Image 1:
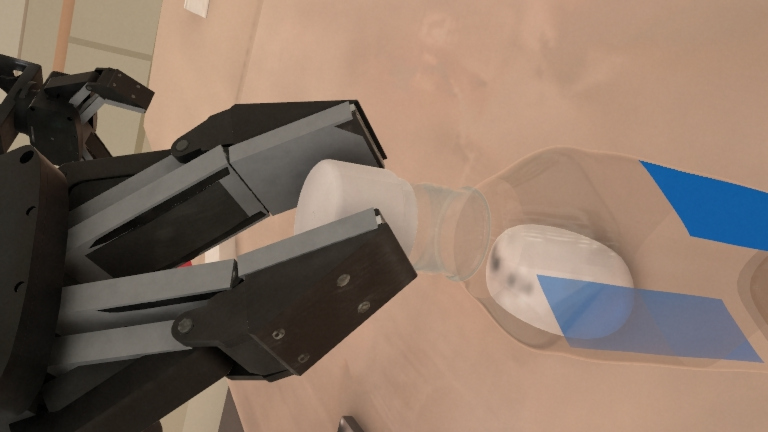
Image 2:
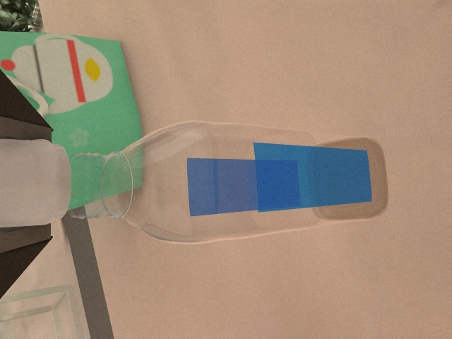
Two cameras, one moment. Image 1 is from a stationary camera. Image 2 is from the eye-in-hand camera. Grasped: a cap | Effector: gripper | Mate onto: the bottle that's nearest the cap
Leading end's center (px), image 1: (392, 228)
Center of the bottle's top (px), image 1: (414, 226)
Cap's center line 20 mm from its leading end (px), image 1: (328, 218)
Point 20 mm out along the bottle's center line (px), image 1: (353, 216)
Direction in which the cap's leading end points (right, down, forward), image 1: [0.88, 0.15, 0.44]
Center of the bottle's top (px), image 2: (77, 185)
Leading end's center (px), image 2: (58, 181)
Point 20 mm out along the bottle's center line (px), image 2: (23, 187)
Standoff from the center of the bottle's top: 7.6 mm
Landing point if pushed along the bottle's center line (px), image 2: (78, 181)
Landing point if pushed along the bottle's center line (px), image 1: (415, 231)
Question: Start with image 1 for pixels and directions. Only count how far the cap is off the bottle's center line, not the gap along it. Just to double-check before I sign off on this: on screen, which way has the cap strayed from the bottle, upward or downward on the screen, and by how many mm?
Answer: Downward, 1.6 mm
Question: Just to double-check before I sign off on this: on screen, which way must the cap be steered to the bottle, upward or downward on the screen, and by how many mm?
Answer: Upward, 1.6 mm
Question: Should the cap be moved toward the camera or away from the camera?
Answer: away from the camera
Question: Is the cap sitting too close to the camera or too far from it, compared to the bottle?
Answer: Too close
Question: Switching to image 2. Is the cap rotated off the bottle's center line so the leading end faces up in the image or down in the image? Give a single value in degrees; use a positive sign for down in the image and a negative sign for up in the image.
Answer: -0.1
